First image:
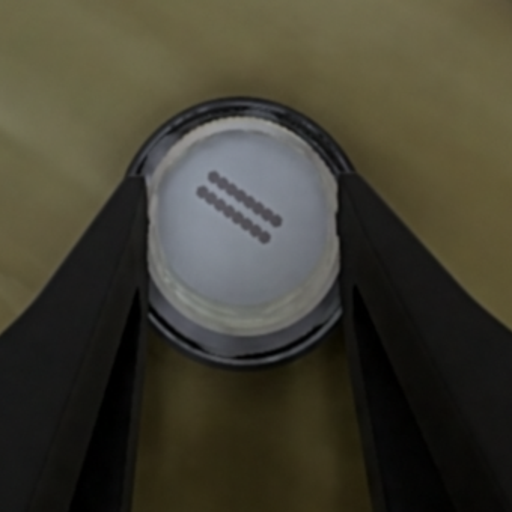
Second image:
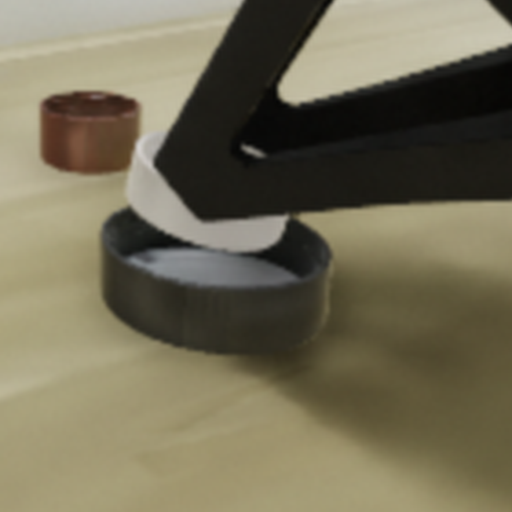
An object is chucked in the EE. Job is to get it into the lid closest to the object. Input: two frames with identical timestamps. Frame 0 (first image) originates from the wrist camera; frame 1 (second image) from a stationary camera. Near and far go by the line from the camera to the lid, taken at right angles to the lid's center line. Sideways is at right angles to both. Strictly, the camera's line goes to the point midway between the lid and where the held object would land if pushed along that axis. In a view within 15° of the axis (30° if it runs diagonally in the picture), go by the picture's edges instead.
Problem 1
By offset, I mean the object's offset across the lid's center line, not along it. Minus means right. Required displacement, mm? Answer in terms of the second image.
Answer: -2.1 mm
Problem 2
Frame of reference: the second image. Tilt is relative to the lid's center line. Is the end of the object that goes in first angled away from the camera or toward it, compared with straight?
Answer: away
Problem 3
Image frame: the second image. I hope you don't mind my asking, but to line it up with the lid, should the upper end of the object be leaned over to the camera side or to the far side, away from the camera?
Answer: Far side
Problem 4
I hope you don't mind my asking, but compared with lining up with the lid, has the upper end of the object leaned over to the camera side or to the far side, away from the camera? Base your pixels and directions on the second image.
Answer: Camera side
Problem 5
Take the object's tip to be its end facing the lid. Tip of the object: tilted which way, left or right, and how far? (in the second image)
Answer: 12° to the left
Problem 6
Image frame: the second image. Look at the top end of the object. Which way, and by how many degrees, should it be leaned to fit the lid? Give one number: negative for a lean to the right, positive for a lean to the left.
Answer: +12°
